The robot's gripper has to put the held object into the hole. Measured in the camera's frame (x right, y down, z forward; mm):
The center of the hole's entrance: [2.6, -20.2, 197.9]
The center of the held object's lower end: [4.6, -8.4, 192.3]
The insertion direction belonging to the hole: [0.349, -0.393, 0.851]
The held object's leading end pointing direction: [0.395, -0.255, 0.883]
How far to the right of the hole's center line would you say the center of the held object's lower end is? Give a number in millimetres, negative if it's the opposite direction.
5.4
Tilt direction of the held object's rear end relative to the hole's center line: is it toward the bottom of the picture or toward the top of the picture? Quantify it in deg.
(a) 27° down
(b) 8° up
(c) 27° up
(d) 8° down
b
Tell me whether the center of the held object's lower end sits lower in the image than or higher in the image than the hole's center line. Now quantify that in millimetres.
8.4 mm lower
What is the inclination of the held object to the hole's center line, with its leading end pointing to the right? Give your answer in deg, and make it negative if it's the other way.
3
